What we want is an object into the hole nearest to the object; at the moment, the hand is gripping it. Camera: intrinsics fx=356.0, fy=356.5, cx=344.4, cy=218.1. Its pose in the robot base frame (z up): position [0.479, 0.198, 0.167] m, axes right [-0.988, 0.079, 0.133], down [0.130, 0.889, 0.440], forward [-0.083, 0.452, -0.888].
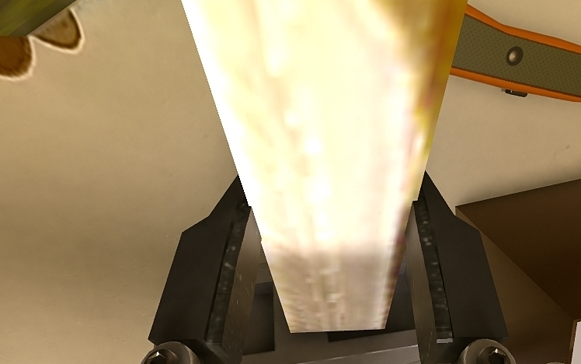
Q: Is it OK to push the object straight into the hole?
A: No. Turn the object 6° counterclockwise, as seen from its back end. Shift the object 17 mm right. Then guide it straight in.
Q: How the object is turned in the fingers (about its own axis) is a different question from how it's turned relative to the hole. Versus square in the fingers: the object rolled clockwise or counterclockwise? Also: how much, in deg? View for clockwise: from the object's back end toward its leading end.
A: counterclockwise, 2°
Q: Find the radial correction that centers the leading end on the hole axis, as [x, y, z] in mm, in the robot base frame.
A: [-17.2, 0.9, 2.0]
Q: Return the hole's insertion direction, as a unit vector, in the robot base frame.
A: [0.00, 0.91, -0.42]
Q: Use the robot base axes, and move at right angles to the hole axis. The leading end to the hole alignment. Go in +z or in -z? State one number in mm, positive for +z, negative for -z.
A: 2
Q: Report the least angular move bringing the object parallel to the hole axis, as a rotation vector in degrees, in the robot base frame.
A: [1, 0, 1]
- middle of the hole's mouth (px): (369, 299)
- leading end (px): (336, 297)
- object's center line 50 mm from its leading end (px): (335, 244)
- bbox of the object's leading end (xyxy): [290, 266, 384, 332]
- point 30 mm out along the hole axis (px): (372, 271)
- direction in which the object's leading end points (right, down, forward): [0.00, 0.61, 0.79]
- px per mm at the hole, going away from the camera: 1.8
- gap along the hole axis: 4 mm
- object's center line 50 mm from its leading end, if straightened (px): (332, 242)
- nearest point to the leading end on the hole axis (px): (370, 296)
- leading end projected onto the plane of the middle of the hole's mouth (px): (337, 300)
